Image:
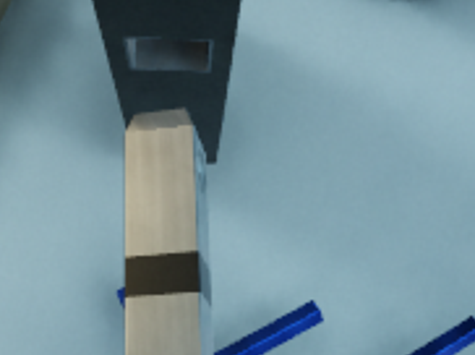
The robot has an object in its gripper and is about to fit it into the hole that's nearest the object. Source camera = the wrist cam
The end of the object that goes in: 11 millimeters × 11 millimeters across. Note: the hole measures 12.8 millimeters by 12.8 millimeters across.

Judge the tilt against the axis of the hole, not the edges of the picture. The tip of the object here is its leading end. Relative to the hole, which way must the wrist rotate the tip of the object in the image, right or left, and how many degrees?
Right, 3.9 degrees
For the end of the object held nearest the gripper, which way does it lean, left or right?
right
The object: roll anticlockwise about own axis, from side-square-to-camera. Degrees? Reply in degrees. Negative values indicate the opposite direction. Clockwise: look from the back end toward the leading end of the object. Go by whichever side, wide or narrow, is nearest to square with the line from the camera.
+11.4
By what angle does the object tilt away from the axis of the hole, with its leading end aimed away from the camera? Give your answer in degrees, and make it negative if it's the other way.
+10.7
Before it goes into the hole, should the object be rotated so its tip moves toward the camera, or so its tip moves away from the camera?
It should be rotated so its tip moves toward the camera.
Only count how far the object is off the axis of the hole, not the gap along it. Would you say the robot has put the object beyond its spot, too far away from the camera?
Yes
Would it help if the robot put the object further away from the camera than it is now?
No
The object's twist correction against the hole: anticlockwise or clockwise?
The twist correction is clockwise.
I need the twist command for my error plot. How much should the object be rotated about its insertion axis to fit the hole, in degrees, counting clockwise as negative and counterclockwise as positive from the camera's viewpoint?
-10.7°
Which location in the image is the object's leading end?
(165, 122)
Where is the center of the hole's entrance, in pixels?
(168, 55)
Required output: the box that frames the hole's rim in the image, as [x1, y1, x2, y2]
[126, 38, 209, 71]
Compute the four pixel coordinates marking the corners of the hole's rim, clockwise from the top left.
(126, 38), (209, 41), (207, 71), (132, 68)
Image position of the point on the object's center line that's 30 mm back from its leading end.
(169, 303)
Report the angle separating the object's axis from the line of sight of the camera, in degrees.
62.0°
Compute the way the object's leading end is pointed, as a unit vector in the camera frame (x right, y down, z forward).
[-0.01, -0.93, 0.37]
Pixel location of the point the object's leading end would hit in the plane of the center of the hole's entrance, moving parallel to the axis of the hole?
(168, 61)
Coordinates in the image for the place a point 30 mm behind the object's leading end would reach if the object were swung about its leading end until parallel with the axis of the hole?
(155, 309)
